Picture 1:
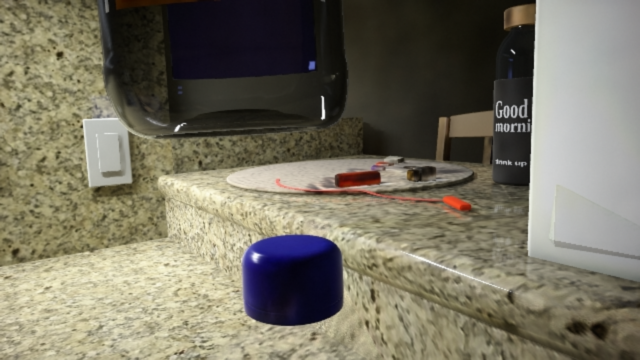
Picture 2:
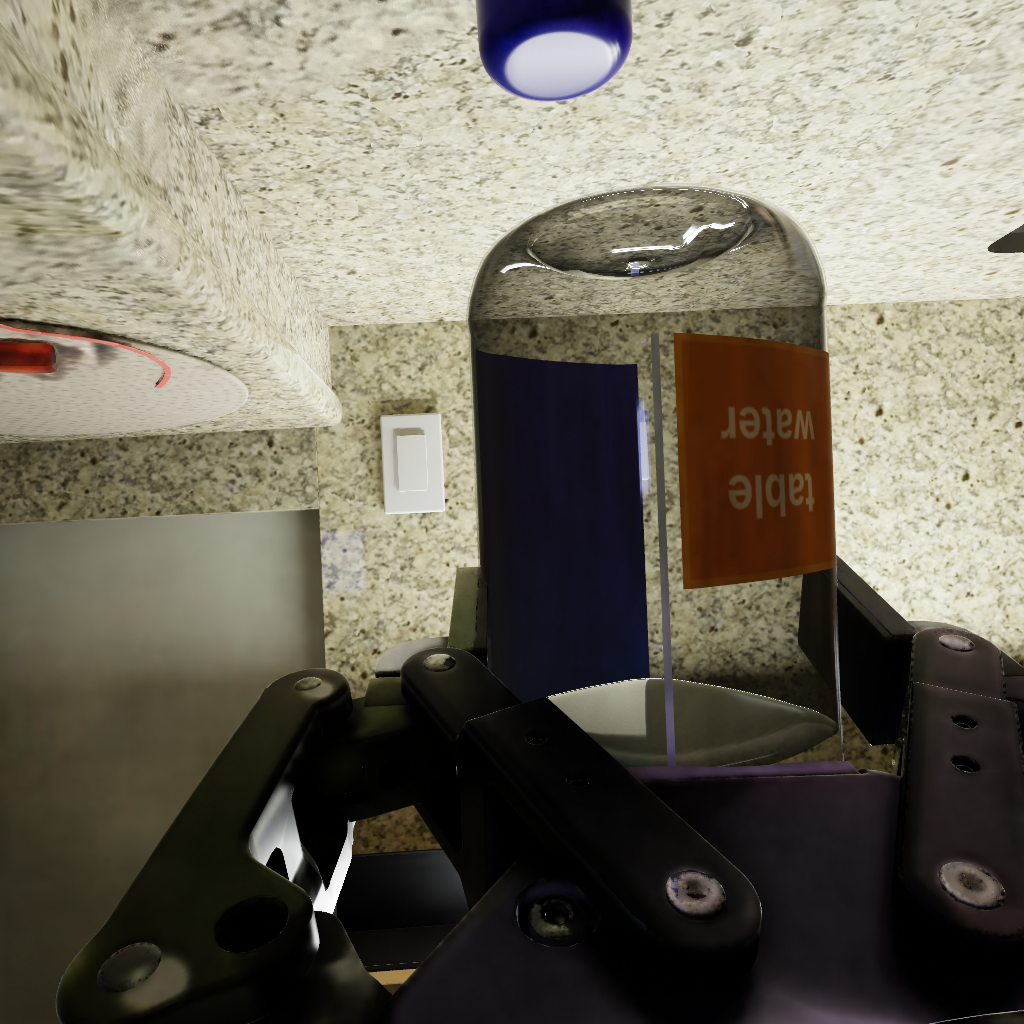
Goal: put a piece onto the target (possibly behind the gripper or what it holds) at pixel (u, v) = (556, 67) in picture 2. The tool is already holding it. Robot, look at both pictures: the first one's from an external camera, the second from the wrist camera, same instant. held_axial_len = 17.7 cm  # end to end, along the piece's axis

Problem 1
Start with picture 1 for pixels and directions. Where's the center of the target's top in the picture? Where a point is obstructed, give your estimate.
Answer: (291, 243)
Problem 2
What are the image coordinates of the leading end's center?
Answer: (240, 133)
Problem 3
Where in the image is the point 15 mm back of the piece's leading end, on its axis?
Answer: (236, 79)
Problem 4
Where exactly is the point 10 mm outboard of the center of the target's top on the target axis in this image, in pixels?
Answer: (290, 211)
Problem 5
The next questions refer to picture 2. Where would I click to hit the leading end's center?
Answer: (637, 234)
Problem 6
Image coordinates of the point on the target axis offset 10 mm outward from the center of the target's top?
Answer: (559, 116)
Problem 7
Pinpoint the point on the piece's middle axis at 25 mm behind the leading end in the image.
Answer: (642, 359)
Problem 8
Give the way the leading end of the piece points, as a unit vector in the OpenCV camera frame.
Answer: [-0.04, -1.00, -0.02]
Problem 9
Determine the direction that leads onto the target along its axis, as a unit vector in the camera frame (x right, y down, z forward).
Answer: [-0.05, -1.00, 0.05]
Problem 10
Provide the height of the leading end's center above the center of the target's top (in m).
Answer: 0.0339
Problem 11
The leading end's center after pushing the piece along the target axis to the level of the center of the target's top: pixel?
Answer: (627, 70)
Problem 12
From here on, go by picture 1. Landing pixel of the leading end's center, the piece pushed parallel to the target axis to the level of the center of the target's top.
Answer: (246, 251)
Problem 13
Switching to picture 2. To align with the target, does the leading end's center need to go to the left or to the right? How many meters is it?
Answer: 0.0140 m left
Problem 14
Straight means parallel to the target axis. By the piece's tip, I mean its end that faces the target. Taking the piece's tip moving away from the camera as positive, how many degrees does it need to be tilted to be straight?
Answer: 3.9°
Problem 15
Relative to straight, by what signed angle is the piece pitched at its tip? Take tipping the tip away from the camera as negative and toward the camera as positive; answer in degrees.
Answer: +3.9°
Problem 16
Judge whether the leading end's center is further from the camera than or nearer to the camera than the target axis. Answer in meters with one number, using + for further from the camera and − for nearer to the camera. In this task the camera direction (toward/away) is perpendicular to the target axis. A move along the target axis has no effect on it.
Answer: 0.0041
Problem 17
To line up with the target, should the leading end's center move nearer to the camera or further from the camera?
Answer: Nearer
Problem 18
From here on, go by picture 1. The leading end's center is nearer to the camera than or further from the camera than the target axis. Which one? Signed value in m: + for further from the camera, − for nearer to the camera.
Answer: -0.0057
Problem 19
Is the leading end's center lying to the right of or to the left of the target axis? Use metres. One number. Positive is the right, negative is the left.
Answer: -0.0134
